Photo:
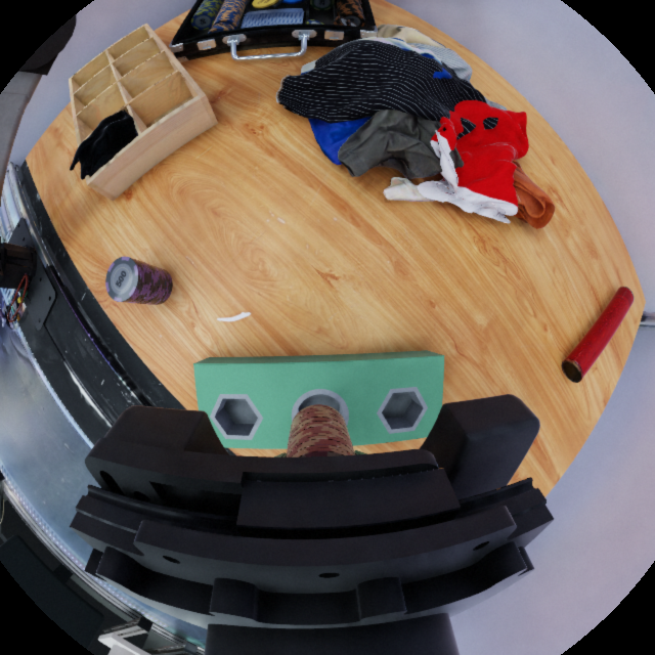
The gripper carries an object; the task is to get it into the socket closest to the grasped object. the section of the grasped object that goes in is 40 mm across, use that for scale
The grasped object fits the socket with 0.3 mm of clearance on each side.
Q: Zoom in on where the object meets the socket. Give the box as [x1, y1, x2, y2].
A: [280, 370, 390, 480]
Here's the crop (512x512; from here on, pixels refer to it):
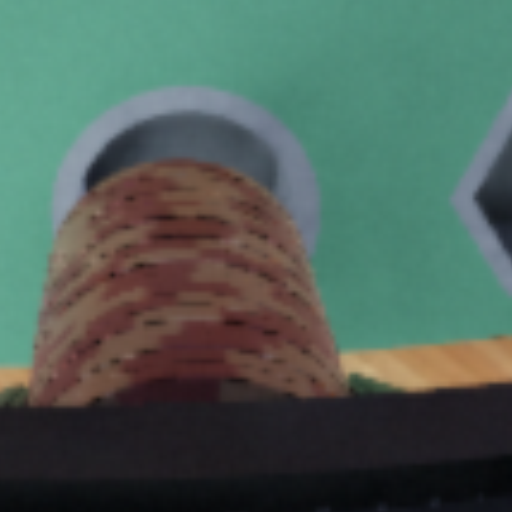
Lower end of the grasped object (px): (178, 279)
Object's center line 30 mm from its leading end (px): (184, 373)

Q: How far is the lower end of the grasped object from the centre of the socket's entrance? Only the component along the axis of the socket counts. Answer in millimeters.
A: Hard to tell from this far: roughly 23 to 48 mm. A closer look would settle it.
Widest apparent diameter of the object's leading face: 259 px
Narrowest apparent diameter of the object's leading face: 230 px
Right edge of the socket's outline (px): (296, 203)
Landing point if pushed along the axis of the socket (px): (169, 188)

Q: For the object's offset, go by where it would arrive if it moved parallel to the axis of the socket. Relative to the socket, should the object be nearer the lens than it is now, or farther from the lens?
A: Farther
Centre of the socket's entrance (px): (186, 216)
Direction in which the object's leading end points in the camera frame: [-0.06, -0.06, 1.00]
